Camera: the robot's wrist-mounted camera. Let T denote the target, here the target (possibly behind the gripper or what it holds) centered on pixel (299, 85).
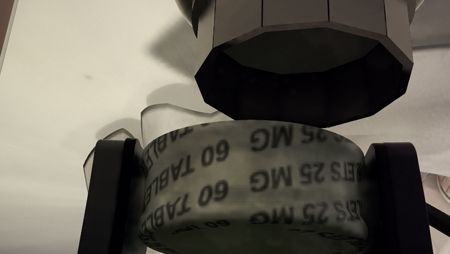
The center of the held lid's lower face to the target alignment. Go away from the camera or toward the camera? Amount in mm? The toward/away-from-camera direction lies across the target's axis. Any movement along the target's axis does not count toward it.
toward, 14.7 mm
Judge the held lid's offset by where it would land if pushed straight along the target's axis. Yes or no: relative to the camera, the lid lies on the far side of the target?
Yes
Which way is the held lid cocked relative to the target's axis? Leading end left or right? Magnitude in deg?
left, 1°
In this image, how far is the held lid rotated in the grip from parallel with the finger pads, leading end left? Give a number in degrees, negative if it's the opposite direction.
0
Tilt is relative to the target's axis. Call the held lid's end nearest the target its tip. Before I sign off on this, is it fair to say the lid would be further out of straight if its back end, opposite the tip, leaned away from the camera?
Yes
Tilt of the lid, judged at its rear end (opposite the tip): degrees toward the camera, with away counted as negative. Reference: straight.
-3°
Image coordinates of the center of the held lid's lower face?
[249, 164]
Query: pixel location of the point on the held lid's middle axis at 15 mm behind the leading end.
[249, 247]
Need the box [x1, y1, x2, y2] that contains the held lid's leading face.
[142, 119, 364, 195]
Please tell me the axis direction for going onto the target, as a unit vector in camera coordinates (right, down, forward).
[0.08, -0.91, 0.41]
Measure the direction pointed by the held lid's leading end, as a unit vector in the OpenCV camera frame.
[0.06, -0.93, 0.36]
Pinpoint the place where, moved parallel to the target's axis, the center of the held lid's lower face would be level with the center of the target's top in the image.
[250, 127]
